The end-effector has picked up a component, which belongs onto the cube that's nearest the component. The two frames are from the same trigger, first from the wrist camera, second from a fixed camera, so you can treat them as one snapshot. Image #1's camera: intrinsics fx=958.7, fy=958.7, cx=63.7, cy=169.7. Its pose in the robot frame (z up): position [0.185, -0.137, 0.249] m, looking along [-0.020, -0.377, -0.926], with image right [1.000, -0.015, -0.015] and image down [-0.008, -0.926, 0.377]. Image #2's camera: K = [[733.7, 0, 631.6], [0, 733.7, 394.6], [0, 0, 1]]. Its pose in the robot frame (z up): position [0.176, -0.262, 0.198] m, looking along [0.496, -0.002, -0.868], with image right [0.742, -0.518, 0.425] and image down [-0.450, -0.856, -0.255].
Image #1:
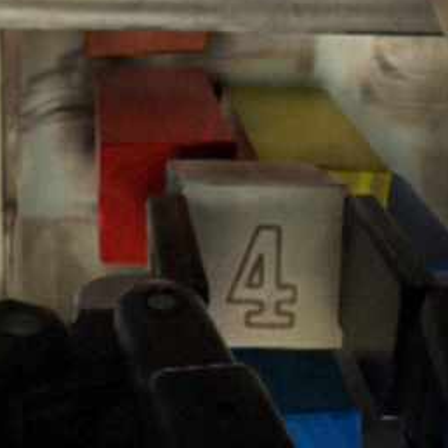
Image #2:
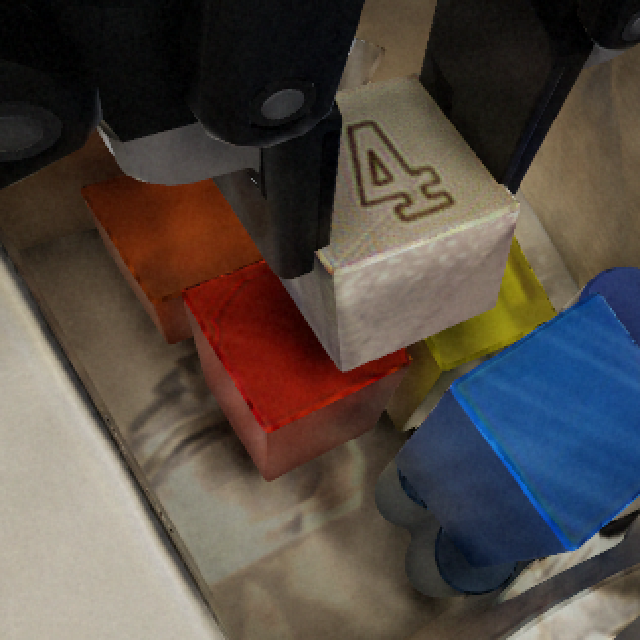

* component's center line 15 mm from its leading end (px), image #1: (249, 249)

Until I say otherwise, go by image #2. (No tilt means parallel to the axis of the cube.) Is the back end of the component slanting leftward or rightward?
It slants leftward.
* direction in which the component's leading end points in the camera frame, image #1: [0.02, -0.15, 0.99]

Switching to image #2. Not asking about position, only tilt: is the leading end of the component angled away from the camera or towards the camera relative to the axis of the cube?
towards

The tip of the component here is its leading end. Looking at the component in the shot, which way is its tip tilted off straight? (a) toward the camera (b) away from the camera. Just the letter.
a

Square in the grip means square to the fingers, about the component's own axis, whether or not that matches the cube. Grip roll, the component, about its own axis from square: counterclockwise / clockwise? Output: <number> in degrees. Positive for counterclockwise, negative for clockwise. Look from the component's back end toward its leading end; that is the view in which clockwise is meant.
-1

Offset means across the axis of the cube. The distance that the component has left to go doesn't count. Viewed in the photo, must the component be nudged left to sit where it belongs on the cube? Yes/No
Yes

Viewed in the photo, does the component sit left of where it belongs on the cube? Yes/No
No
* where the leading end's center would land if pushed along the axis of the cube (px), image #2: (371, 301)

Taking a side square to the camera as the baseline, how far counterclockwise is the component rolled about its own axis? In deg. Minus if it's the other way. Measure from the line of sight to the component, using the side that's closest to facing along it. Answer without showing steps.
29
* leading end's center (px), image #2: (379, 275)
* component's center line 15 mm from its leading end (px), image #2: (379, 219)
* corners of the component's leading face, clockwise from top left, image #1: (166, 159), (313, 161), (305, 304), (162, 301)
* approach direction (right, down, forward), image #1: [0.01, -0.38, 0.93]

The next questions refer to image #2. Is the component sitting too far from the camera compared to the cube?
Yes

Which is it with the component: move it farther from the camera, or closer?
Move it closer to the camera, 7.9 mm.
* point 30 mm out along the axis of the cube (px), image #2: (310, 257)
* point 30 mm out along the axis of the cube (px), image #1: (180, 272)
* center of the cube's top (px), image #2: (303, 327)
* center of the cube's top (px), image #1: (167, 205)
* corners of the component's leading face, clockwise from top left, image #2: (254, 241), (412, 190), (497, 308), (341, 376)
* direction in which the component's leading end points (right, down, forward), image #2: [-0.29, 0.45, 0.84]
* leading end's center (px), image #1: (236, 232)
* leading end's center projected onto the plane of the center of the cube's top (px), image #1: (228, 207)

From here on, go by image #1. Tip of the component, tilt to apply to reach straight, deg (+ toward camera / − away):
13°

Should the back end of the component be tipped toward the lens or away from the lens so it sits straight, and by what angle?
Away from the lens, 13°

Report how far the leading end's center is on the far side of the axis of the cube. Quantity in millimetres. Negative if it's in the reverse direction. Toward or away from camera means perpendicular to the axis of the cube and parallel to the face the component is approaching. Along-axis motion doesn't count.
4.1
